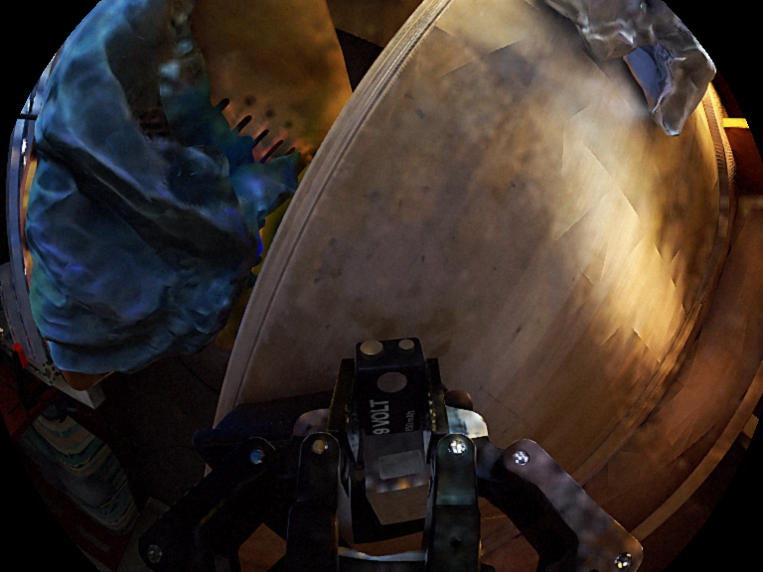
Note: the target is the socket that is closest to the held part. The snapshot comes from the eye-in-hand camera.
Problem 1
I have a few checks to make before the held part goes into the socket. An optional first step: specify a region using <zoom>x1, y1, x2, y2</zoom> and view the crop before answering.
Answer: <zoom>270, 280, 520, 530</zoom>
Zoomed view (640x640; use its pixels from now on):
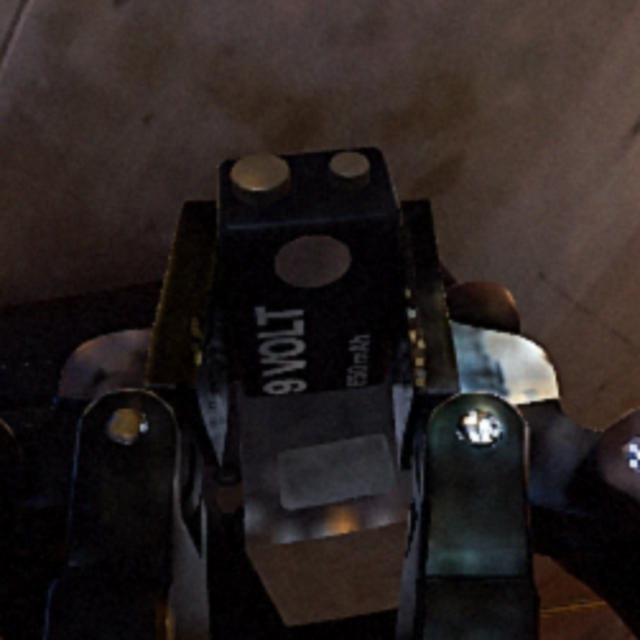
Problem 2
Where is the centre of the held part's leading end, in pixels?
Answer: (310, 360)
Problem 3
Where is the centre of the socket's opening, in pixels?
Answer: (335, 471)
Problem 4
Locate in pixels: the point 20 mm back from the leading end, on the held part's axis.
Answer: (308, 293)
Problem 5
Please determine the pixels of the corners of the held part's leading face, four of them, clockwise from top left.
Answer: (239, 331), (371, 319), (387, 388), (243, 402)
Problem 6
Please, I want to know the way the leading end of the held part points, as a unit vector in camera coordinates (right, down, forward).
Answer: [0.04, 0.89, 0.45]
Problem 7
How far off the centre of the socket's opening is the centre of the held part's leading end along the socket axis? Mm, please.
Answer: 48.7 mm
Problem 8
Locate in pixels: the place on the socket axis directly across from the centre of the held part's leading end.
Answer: (301, 337)
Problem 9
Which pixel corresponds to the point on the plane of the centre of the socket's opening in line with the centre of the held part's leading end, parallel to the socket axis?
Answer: (343, 492)
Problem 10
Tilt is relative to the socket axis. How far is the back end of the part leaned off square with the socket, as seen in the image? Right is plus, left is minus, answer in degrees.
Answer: 7°
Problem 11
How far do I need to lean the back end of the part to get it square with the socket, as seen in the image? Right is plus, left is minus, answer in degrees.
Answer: -7°
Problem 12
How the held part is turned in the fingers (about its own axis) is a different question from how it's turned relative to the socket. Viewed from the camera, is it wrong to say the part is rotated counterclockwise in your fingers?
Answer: No
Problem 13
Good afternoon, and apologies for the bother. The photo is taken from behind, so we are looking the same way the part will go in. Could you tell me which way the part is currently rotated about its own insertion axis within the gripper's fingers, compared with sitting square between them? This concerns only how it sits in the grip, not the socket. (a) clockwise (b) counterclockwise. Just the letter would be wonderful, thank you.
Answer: b
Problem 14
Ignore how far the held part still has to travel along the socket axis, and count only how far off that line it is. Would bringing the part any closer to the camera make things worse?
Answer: Yes
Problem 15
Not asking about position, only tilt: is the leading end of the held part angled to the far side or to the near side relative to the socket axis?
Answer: Far side
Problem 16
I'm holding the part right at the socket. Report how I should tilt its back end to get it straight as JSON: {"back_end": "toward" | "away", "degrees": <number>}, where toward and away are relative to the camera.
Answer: {"back_end": "away", "degrees": 9}
